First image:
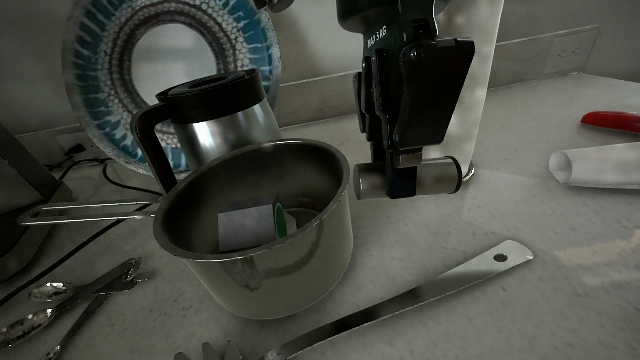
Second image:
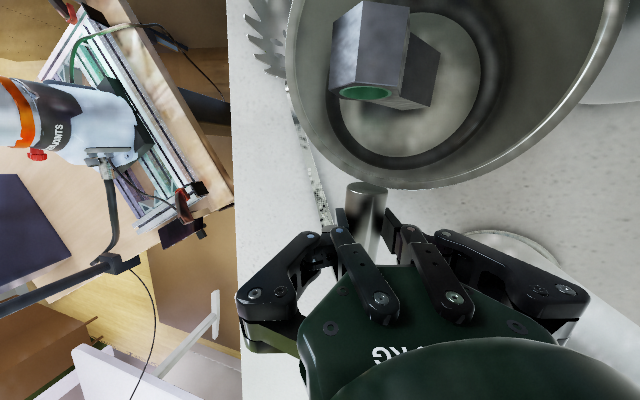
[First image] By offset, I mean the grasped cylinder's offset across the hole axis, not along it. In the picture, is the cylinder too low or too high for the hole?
It's too high in the picture.
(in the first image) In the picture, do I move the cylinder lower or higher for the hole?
Move it lower in the picture.
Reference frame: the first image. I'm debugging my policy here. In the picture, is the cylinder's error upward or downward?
Upward
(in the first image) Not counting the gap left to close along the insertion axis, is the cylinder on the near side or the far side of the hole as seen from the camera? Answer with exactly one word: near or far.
near
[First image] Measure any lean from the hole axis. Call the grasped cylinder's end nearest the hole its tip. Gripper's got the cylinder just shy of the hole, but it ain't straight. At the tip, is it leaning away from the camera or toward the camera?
Toward
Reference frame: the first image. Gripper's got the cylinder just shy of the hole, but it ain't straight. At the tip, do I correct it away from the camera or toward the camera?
Away
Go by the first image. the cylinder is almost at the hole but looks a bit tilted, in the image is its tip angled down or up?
its tip is angled up.
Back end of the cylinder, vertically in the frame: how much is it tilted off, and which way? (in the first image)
5°, down
